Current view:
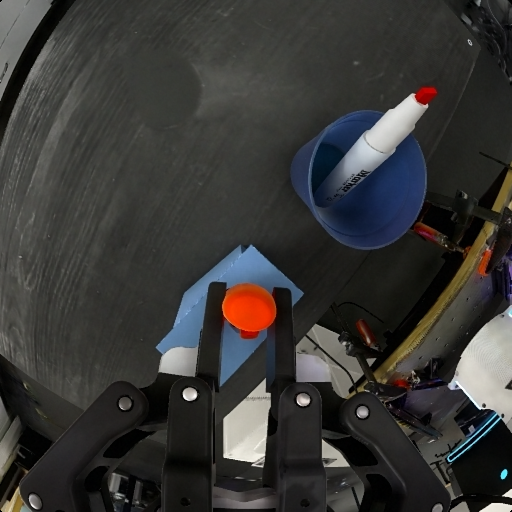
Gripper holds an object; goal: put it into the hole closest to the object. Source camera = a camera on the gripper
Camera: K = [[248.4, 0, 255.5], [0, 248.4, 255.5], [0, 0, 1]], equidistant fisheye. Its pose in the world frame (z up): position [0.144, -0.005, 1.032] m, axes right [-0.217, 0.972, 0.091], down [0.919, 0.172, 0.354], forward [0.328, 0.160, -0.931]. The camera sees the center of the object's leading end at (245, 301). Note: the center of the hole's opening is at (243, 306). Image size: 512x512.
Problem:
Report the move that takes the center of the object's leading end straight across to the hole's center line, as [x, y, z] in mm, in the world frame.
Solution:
[2.8, -0.8, 1.6]
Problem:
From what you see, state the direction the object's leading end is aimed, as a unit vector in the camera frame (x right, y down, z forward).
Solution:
[-0.08, 0.10, 0.99]
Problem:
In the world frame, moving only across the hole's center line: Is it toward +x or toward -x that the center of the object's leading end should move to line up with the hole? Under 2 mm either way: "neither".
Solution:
+x
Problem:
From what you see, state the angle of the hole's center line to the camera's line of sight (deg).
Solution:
7
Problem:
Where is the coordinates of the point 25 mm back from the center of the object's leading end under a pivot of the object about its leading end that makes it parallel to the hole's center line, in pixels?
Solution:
(252, 302)
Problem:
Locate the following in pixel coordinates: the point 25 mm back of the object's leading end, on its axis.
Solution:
(247, 306)
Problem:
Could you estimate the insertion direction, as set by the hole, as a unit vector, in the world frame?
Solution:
[0.50, 0.03, -0.87]
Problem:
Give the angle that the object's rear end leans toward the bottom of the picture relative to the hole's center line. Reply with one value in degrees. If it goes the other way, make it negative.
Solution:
3
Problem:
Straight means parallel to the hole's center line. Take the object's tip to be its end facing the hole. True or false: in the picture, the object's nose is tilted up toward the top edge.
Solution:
True
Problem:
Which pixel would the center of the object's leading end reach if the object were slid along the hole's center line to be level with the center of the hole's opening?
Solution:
(245, 301)
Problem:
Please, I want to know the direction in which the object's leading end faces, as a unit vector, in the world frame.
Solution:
[0.43, 0.10, -0.90]
